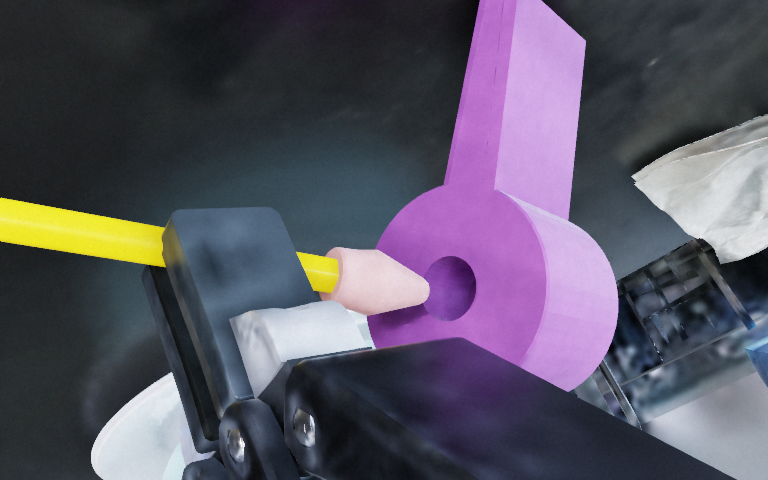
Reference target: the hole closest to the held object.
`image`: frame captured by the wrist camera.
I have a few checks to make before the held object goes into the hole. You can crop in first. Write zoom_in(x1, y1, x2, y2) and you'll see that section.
zoom_in(310, 180, 550, 420)
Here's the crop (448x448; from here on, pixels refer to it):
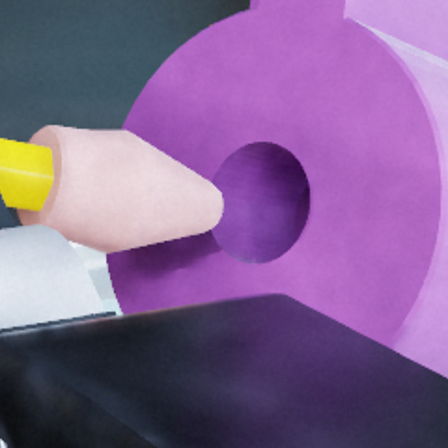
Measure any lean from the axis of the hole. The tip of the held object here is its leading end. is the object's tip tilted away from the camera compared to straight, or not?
no
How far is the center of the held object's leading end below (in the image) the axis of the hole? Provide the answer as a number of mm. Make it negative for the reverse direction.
1.7
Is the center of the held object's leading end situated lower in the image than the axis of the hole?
Yes
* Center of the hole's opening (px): [257, 202]
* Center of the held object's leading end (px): [211, 207]
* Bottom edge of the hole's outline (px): [245, 263]
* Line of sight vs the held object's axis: 58°
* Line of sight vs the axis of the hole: 34°
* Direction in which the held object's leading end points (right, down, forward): [0.86, 0.17, 0.48]
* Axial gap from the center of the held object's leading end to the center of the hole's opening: 9.9 mm
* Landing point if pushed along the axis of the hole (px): [258, 217]
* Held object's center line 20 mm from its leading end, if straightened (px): [99, 185]
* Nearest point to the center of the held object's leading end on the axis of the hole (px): [209, 192]
